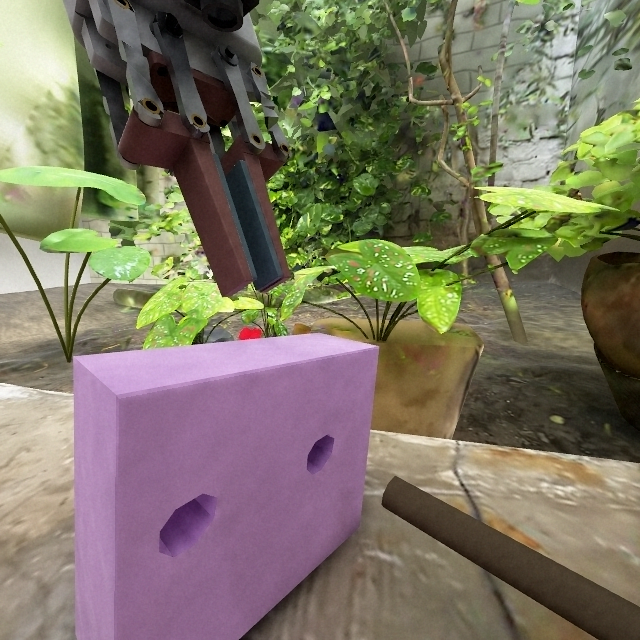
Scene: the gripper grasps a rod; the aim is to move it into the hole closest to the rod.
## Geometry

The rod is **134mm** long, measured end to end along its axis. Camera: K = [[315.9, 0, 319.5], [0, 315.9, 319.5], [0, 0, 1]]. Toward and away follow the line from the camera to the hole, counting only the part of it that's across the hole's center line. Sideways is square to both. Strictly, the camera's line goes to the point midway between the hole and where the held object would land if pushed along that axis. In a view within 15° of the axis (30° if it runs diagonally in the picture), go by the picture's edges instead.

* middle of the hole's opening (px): (321, 453)
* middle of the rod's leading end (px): (389, 490)
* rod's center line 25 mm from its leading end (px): (463, 533)
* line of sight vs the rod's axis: 73 degrees
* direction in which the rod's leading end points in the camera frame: [-0.77, -0.19, 0.61]
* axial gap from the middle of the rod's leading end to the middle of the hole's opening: 0.0324 m
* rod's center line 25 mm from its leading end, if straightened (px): (463, 531)
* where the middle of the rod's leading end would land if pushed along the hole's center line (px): (321, 453)
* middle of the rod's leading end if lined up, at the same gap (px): (389, 491)
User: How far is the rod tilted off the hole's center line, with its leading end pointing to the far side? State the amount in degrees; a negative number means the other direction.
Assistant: -3
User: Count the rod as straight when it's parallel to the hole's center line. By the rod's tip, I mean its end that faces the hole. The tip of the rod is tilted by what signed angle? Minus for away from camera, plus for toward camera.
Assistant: +3°
